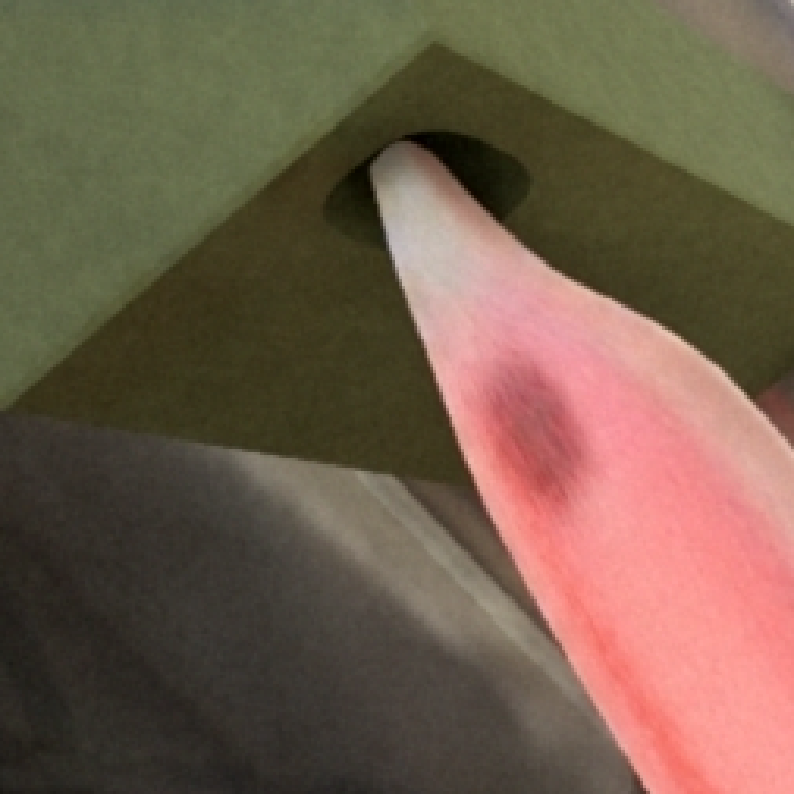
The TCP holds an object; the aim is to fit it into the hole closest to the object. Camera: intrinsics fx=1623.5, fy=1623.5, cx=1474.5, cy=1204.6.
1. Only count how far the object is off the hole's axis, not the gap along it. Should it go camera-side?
No.
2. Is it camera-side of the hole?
Yes.
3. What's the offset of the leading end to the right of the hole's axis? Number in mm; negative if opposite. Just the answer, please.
-1
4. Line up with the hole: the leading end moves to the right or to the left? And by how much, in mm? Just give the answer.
1 mm right
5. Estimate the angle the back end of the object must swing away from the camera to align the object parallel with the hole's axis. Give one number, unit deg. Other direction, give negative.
9
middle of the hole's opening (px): (431, 196)
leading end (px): (403, 167)
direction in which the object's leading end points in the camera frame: [-0.55, -0.83, -0.06]
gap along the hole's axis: 1 mm
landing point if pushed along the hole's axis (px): (393, 152)
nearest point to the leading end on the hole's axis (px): (440, 211)
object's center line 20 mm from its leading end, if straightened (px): (565, 431)
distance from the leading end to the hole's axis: 7 mm
